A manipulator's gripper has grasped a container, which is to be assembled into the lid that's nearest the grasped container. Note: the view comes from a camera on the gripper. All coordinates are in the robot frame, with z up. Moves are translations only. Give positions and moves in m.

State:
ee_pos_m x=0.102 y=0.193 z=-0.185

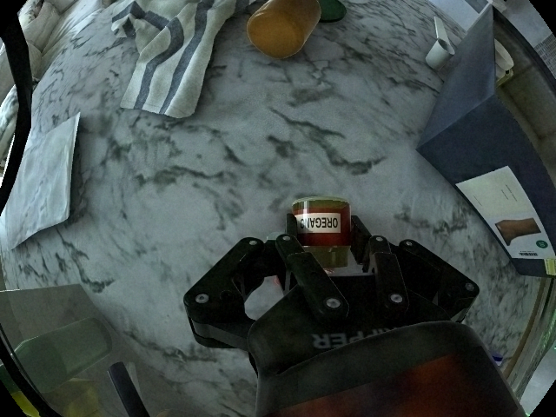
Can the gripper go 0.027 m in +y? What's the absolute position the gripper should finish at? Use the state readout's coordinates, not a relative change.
x=0.102 y=0.220 z=-0.185
